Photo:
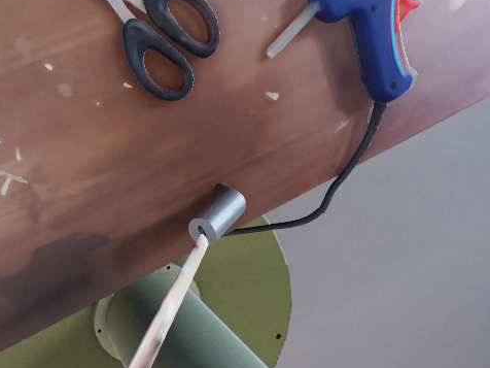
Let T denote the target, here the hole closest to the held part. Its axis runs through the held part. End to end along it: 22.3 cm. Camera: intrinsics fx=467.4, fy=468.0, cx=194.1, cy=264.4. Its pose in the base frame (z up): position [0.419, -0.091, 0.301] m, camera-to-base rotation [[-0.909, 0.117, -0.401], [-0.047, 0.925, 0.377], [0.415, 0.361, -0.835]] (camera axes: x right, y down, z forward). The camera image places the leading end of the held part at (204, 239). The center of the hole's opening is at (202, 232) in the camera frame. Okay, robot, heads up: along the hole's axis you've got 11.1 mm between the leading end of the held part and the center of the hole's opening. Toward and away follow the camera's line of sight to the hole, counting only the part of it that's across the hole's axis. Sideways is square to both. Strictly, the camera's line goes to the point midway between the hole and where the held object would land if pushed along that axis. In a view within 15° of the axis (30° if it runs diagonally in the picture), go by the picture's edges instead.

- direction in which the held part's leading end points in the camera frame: [0.23, -0.48, 0.85]
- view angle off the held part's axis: 29°
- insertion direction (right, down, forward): [0.50, -0.53, 0.69]
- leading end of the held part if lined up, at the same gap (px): (193, 240)
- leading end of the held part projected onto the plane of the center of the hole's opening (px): (212, 230)
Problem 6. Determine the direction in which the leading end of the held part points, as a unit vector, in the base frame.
[-0.60, -0.14, -0.78]
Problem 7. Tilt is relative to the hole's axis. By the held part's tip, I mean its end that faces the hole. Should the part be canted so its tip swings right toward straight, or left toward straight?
Right
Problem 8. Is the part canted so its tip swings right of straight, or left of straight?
Left
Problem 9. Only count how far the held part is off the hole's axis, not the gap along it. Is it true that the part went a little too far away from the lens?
No
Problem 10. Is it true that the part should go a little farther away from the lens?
Yes
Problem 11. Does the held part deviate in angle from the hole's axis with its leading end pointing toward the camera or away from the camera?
away
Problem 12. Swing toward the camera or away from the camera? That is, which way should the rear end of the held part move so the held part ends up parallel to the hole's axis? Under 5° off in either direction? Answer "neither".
away
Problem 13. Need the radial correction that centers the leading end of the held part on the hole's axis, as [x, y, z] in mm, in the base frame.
[4.0, 3.1, -7.1]
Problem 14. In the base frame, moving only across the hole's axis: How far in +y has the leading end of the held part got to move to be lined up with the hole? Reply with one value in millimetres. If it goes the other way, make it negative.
3.1
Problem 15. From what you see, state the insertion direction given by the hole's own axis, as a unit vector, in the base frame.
[-0.79, -0.25, -0.56]
